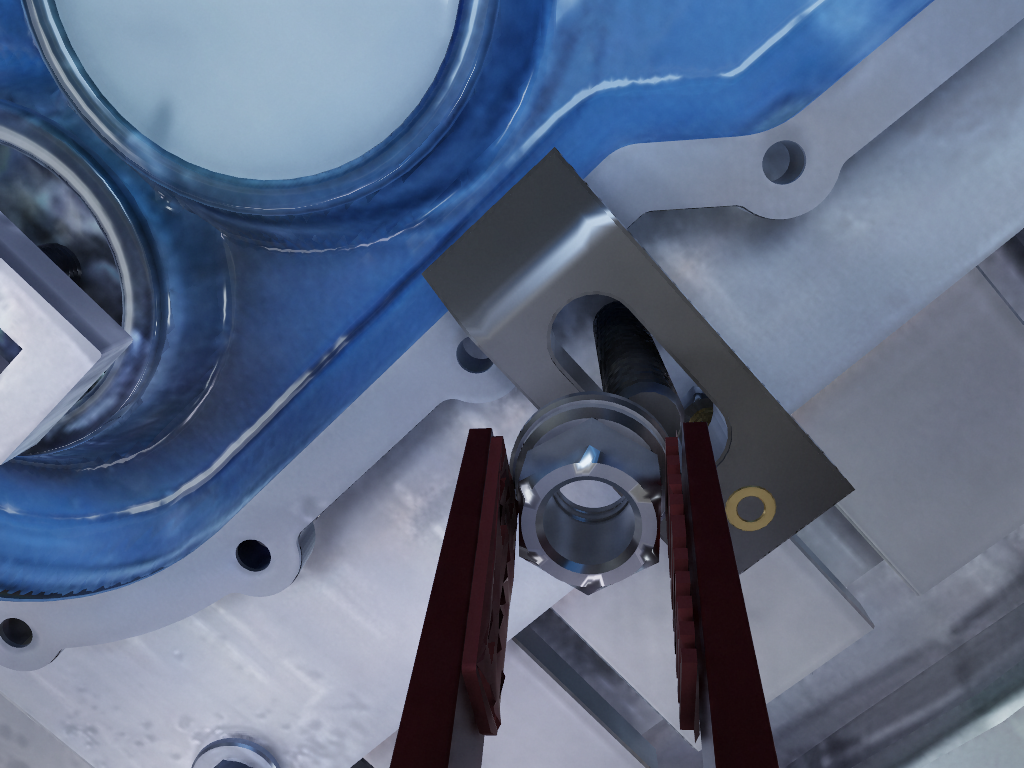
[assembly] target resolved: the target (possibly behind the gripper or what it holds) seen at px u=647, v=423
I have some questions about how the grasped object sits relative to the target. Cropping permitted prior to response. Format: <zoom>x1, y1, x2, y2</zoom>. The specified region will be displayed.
<zoom>420, 320, 740, 640</zoom>
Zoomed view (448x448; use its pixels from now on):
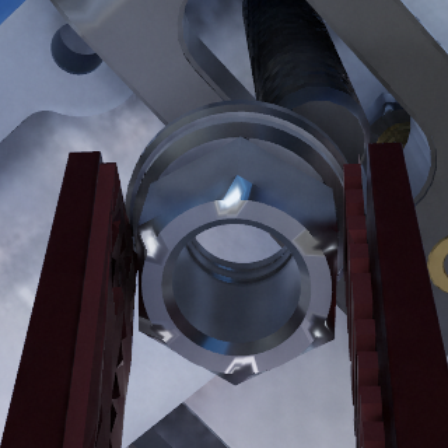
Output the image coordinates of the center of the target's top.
(318, 144)
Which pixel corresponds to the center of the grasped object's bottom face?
(241, 211)
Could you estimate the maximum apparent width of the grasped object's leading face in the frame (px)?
234
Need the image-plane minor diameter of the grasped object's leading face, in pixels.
217
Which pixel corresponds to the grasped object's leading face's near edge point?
(220, 101)
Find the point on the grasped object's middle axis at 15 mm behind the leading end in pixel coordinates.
(238, 254)
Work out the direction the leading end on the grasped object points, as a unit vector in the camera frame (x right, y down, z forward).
[0.12, -0.26, 0.96]
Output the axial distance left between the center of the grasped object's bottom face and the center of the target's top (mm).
2.8
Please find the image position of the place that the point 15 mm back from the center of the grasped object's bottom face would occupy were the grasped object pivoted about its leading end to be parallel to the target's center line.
(246, 257)
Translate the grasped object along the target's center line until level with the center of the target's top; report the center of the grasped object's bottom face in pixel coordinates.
(241, 204)
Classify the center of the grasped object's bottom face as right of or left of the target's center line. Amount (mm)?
12.0 mm left
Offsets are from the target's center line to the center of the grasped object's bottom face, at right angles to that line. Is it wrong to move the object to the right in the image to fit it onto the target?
No
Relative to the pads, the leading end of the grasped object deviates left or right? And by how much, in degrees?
0.4° left
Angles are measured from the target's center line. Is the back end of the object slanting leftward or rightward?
It slants leftward.
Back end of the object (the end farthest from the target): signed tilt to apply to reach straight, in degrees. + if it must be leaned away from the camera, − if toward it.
2.1°
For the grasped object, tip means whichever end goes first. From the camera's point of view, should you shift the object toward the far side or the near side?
The near side
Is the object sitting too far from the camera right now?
Yes
